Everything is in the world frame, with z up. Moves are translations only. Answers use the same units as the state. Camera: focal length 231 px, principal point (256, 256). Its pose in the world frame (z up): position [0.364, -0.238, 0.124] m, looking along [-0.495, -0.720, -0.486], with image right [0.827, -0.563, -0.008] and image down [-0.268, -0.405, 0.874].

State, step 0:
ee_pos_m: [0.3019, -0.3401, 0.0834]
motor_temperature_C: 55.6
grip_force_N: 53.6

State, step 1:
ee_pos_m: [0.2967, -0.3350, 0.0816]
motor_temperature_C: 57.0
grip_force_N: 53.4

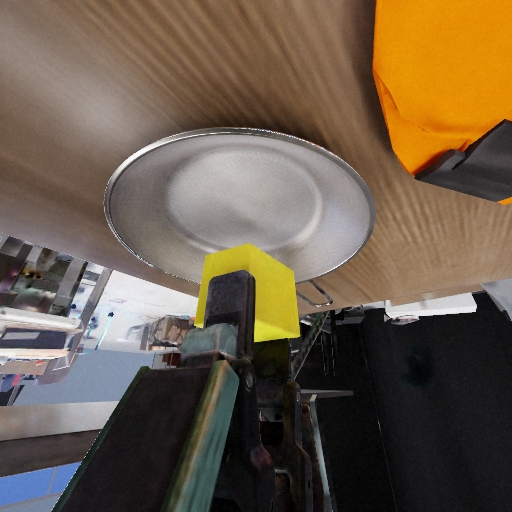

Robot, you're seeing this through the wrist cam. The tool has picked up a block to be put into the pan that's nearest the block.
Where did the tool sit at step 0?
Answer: [0.3019, -0.3401, 0.0834]
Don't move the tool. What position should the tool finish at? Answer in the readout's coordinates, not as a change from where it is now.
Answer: [0.2967, -0.3350, 0.0816]
